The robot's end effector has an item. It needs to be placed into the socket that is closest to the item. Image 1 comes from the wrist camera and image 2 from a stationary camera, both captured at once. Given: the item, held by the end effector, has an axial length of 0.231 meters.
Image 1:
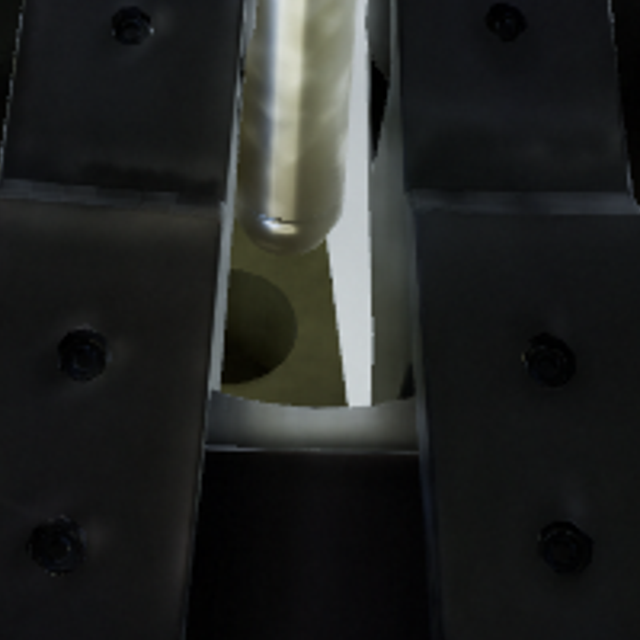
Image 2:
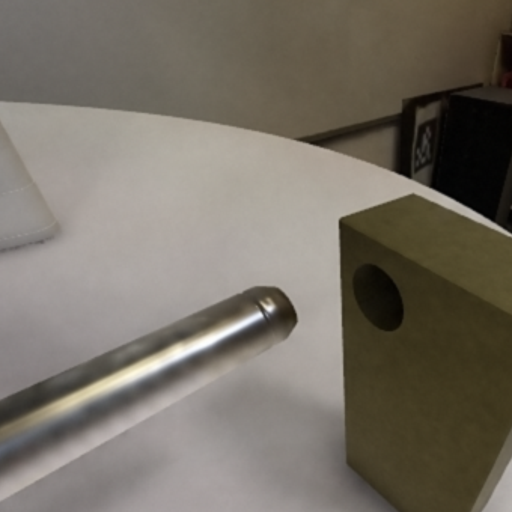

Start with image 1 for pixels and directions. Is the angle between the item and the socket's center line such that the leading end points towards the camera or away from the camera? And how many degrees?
0°

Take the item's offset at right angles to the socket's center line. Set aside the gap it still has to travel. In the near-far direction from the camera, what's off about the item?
It's too near the camera.
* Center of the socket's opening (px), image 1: [223, 325]
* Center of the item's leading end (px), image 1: [285, 232]
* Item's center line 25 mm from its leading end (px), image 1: [297, 39]
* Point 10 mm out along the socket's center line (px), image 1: [223, 259]
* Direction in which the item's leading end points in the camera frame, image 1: [-0.04, 0.75, 0.67]
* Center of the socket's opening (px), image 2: [377, 298]
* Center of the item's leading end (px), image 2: [288, 305]
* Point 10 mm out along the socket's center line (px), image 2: [341, 318]
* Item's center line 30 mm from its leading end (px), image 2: [101, 389]
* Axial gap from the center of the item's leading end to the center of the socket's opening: 18 mm
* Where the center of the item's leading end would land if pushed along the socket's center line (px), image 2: [358, 272]
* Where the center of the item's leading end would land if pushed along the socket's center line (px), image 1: [281, 351]

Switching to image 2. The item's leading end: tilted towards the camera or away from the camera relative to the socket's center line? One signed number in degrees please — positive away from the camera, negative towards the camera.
-1
